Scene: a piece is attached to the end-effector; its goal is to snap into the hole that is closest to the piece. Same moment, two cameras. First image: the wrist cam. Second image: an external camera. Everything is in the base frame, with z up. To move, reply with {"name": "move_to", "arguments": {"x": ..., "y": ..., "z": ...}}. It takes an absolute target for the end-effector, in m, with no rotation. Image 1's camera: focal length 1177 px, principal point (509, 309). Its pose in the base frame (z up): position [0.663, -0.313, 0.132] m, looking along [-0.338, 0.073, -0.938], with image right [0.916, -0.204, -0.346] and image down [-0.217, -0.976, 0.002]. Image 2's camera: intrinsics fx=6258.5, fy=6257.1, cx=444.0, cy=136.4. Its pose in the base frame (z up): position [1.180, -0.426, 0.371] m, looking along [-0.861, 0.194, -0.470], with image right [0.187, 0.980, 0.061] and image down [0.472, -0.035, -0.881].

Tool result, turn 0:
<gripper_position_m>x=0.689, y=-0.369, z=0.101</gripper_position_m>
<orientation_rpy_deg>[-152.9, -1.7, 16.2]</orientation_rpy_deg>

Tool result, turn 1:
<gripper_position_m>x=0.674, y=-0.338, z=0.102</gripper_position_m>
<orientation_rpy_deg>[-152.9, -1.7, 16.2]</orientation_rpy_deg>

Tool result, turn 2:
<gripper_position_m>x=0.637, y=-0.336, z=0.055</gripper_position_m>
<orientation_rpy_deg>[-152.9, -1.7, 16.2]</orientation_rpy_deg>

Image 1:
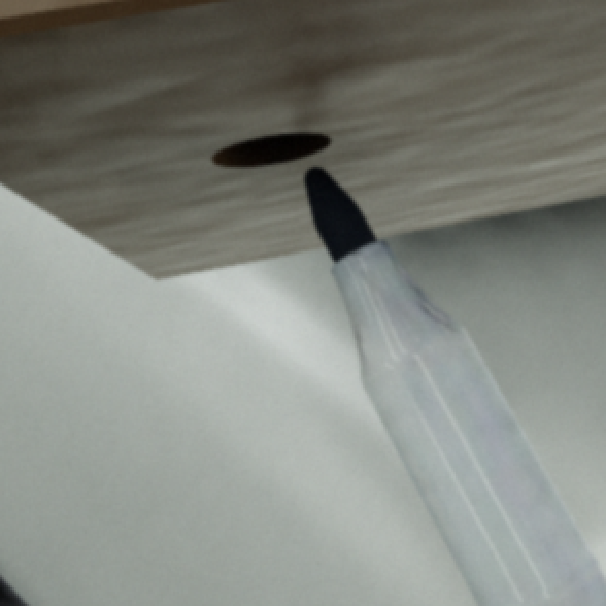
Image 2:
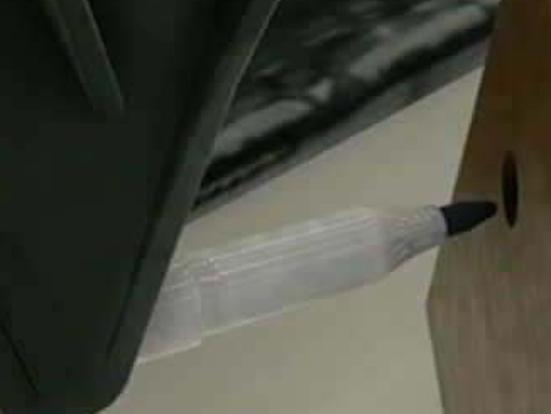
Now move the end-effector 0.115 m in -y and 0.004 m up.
{"name": "move_to", "arguments": {"x": 0.637, "y": -0.451, "z": 0.059}}
